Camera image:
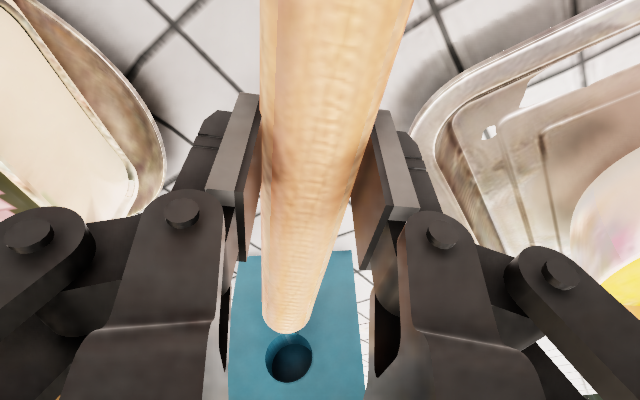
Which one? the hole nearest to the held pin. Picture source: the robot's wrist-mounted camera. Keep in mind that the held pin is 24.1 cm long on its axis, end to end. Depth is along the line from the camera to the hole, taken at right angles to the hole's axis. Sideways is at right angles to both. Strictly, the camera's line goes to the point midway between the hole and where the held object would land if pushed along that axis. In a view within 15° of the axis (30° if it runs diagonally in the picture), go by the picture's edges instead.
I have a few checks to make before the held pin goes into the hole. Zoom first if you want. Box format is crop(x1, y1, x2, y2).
crop(160, 190, 370, 400)
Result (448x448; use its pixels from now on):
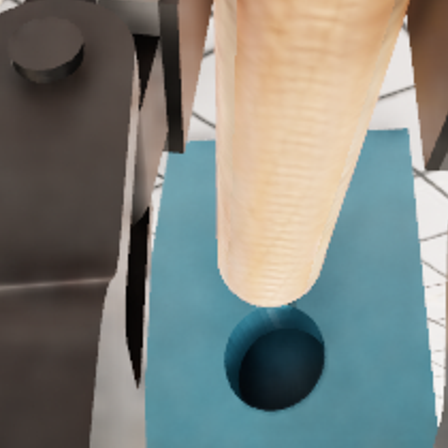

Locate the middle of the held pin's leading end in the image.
(270, 258)

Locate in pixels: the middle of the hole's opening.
(274, 355)

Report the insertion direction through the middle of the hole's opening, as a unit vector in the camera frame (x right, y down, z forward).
[0.08, 0.65, 0.75]

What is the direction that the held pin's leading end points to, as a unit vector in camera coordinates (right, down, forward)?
[-0.14, 0.63, 0.77]

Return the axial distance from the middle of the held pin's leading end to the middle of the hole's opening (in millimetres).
26 mm

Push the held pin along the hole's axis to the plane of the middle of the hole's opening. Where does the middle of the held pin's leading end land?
(284, 294)

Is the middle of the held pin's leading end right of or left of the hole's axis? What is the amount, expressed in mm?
Right, 9 mm

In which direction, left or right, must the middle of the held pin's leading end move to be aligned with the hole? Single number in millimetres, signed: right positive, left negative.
-9

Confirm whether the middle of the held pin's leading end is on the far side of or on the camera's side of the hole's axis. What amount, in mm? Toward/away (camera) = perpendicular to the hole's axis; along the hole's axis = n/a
Far side, 13 mm

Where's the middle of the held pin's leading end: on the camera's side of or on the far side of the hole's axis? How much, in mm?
Far side, 13 mm

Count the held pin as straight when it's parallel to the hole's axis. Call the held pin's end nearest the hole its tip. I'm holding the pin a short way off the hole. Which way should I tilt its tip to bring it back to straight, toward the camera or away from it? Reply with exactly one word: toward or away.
toward

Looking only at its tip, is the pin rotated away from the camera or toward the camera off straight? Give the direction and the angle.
Away from the camera, 7°

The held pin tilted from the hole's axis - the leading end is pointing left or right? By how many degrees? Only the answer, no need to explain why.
Left, 10°

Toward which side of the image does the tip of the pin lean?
Left

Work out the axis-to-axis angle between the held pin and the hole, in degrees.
13°
